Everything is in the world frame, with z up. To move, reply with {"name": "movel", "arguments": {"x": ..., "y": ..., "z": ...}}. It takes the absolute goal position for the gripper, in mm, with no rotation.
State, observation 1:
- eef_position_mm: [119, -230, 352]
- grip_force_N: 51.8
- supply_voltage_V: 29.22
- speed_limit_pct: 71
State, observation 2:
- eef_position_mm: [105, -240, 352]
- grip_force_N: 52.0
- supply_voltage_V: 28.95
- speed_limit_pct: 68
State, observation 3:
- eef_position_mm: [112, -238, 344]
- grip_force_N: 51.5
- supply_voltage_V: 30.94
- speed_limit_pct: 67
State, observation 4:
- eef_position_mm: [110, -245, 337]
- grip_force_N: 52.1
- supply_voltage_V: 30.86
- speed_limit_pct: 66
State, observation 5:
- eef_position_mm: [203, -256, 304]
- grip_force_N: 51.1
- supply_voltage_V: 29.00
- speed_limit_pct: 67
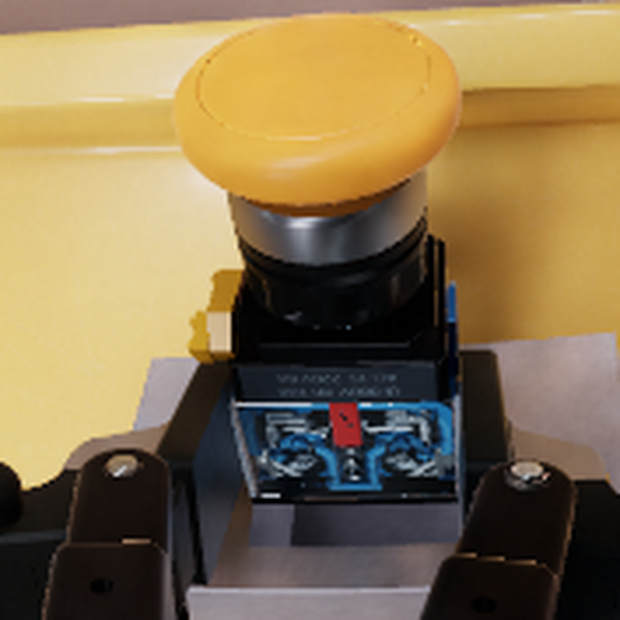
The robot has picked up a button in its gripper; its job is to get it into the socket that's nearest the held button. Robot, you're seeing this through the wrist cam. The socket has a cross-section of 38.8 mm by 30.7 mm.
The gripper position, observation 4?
[110, -245, 337]
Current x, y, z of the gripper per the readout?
[203, -256, 304]
